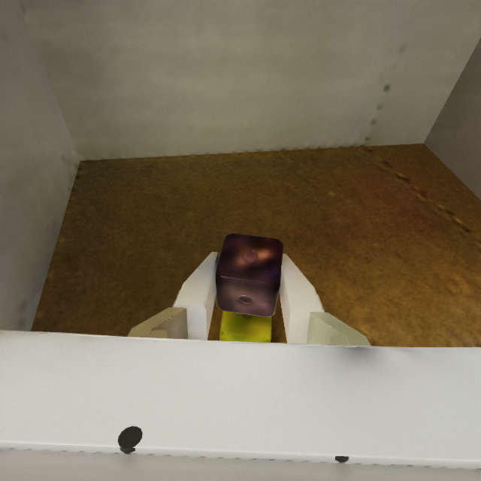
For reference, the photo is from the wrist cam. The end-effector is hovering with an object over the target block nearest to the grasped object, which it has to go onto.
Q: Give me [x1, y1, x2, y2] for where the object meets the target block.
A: [180, 270, 300, 390]
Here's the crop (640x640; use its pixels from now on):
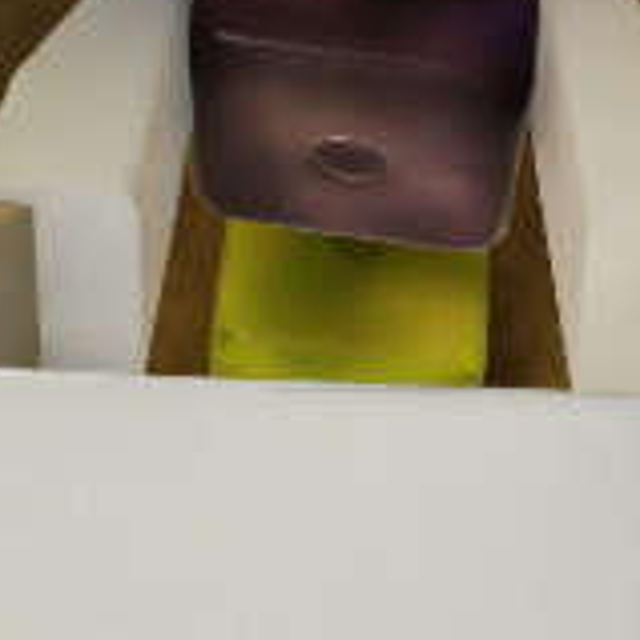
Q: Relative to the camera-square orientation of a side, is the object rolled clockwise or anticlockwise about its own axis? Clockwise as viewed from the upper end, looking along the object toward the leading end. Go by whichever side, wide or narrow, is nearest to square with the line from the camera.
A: clockwise
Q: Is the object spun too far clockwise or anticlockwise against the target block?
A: clockwise
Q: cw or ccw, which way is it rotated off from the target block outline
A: cw
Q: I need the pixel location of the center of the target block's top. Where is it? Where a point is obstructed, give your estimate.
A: (356, 230)
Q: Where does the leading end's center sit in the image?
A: (365, 114)
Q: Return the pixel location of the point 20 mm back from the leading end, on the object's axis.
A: (371, 16)
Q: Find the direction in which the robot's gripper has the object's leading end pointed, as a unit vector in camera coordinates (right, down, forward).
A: [-0.01, 0.67, 0.74]
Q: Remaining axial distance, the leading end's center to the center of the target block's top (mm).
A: 28.0 mm
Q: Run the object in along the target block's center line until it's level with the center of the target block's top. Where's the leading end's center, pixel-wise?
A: (354, 229)
